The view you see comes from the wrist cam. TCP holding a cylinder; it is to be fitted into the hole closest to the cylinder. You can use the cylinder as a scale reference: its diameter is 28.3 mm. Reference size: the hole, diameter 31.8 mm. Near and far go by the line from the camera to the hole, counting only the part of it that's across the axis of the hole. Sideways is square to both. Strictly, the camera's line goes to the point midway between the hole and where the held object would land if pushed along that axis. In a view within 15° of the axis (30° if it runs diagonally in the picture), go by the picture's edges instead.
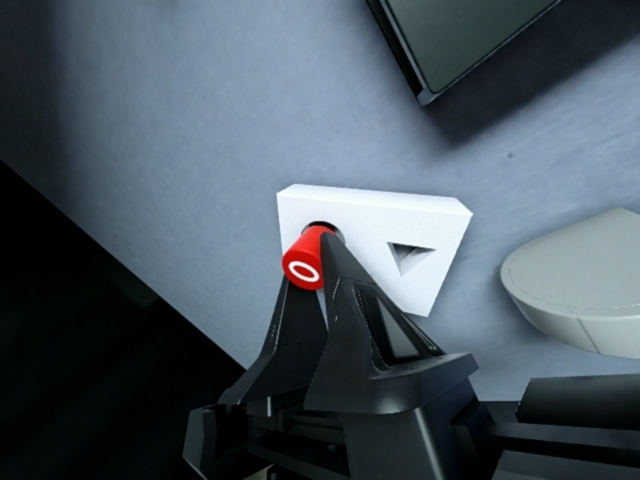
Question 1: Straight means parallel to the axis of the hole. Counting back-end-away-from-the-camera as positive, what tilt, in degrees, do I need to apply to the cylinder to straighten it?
-4 degrees

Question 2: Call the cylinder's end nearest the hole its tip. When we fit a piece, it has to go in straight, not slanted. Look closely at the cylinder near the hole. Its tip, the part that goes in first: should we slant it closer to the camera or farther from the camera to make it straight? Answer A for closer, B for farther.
B
